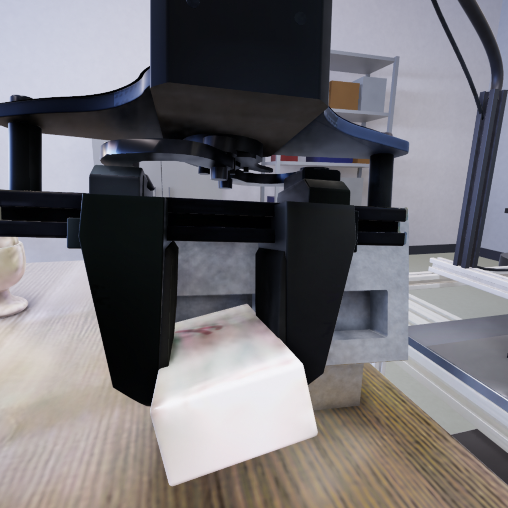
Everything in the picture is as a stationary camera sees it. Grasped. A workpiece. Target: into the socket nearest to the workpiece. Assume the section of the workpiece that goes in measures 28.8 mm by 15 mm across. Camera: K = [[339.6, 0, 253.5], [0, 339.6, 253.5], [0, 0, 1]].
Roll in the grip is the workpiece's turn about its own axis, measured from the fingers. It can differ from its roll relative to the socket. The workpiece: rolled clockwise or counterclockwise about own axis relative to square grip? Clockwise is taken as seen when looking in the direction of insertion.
Counterclockwise
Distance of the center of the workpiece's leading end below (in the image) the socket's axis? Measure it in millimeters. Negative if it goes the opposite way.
4.0
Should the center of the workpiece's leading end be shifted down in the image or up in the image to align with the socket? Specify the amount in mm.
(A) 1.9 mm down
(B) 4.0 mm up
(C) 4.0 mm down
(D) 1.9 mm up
B
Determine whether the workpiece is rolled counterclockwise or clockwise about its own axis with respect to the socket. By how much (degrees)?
13 degrees counterclockwise
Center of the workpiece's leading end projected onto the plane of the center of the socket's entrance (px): (213, 332)
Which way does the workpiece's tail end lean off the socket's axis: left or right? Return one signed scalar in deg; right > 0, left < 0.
1
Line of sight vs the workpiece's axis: 16 degrees
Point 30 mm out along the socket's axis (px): (220, 344)
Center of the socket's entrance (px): (213, 320)
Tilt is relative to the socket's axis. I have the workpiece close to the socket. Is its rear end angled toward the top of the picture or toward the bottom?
Bottom
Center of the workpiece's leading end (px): (213, 333)
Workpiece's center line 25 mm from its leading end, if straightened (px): (218, 355)
